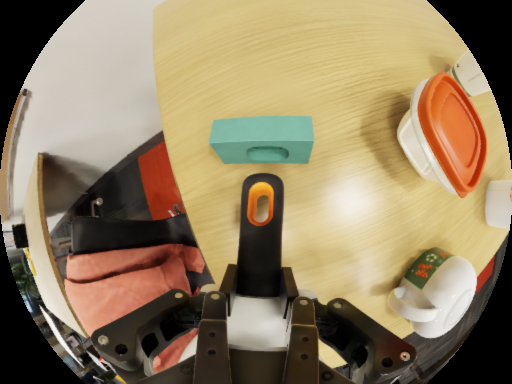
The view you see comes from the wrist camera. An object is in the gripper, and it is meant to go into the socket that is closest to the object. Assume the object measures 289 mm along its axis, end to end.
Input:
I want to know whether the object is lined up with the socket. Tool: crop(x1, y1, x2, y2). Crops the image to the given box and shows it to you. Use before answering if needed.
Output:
crop(130, 100, 370, 340)
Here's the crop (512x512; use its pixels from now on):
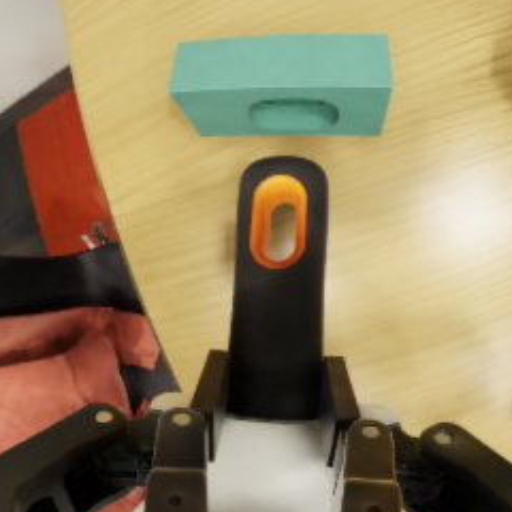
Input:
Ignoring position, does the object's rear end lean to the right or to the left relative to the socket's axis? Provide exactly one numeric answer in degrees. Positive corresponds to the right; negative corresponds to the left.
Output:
+1
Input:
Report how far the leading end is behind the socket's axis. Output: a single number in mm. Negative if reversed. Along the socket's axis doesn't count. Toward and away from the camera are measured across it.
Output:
+11
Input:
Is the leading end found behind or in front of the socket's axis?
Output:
Behind
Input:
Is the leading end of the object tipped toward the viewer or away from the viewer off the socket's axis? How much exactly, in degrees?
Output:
Away, 1°
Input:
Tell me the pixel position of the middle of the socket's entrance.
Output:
[293, 115]
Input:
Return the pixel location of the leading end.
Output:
[285, 161]
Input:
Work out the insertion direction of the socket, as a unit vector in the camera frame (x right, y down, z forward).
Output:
[0.06, -0.96, 0.28]
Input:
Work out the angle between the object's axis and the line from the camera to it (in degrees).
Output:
67°
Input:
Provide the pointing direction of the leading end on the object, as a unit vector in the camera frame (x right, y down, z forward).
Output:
[0.05, -0.95, 0.29]
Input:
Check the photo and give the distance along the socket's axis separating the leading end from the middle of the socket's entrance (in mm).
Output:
16 mm
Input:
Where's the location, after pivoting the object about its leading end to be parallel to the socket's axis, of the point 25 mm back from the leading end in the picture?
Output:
[282, 219]
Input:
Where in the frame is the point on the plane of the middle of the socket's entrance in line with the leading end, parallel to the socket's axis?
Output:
[287, 126]
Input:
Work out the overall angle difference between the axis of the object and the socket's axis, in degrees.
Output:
1°
